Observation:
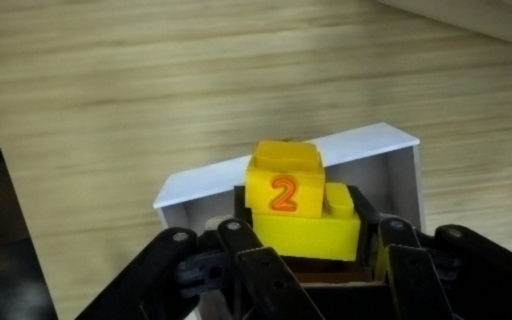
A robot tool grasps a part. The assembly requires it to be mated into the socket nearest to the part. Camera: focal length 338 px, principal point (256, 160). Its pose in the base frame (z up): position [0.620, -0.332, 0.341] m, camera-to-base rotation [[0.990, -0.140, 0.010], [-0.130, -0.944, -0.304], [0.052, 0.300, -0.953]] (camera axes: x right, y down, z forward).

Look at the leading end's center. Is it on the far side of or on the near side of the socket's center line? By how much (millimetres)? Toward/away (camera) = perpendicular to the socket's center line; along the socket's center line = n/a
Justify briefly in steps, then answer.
Leading end at (298, 237), socket at (309, 253)
Gap along the axis ≈ 19.4 mm
Pushed straight in, it lands at (295, 272)
Its miss has a component of 20.9 px to the near side
Scale that way ≈ 1.12 px/mm
Offset = 20.9 / 1.12 = 18.7 mm
So: Near side, 18.7 mm

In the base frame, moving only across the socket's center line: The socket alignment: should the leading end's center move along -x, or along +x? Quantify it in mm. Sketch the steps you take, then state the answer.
Move right ≈ 6.1 mm, along [0.96, -0.15, 0.23]
Move to the far side ≈ 18.6 mm, along [0.22, -0.04, -0.97]
x: 6.1 × 0.96 + 18.6 × 0.22 = 9.9 mm
So: +x, 9.9 mm

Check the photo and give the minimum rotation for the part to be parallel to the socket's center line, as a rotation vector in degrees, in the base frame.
[-1, 0, 0]

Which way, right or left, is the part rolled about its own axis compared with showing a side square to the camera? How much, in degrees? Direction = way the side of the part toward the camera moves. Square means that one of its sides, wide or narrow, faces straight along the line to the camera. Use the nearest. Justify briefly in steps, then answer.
Across its leading end, its midline runs from (248, 233) to (349, 241)
Square to the camera, that would run from (248, 232) to (350, 243)
So it's rolled about 3° right
So: Right, 3°

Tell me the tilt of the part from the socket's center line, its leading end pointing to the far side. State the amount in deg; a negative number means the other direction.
1

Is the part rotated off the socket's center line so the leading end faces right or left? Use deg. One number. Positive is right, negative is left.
0

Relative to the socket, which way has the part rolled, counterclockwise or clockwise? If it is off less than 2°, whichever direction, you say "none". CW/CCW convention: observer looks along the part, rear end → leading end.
Clockwise

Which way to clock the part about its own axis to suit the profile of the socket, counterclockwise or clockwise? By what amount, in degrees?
Counterclockwise, 10°
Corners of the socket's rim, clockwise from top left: (260, 237), (344, 236), (366, 271), (266, 274)
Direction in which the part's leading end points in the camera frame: [-0.03, 0.95, 0.31]
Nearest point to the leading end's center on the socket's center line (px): (312, 220)
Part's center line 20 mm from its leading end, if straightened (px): (301, 198)
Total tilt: 1°
